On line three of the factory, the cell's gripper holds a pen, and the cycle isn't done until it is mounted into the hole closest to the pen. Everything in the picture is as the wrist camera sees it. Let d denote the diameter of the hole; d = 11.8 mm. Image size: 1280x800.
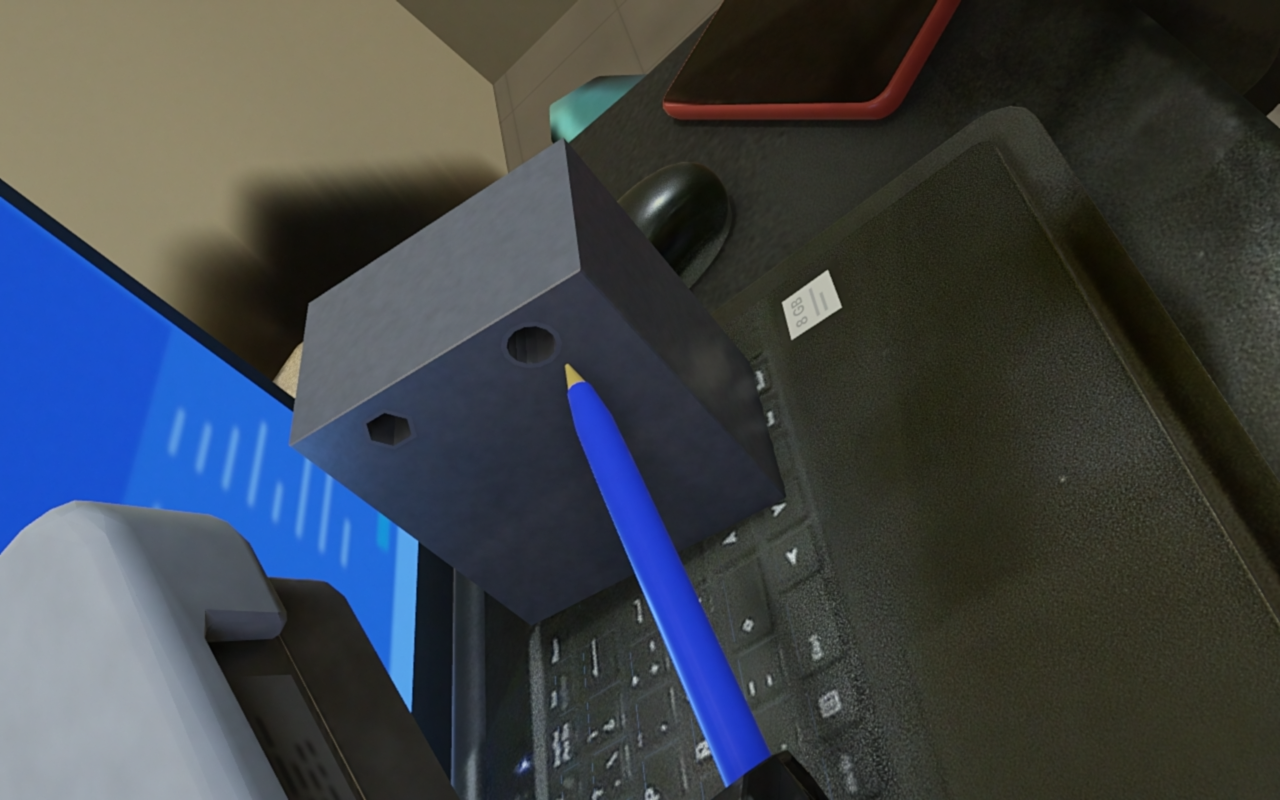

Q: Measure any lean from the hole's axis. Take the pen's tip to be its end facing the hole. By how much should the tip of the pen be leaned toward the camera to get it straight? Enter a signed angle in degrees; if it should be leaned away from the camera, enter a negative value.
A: 3.7°
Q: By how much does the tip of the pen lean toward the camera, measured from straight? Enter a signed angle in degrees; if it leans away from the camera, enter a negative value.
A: -3.7°
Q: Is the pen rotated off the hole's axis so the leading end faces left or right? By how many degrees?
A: 11.3 degrees left
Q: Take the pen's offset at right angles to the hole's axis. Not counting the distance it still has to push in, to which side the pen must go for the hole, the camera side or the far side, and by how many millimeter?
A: To the far side, 1.7 mm.
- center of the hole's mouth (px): x=531, y=345
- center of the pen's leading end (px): x=567, y=365
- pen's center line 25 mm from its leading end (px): x=597, y=433
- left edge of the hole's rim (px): x=506, y=347
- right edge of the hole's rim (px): x=556, y=343
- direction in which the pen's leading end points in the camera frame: [-0.30, -0.61, 0.73]
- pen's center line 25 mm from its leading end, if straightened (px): x=575, y=442
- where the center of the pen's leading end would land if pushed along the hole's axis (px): x=564, y=337
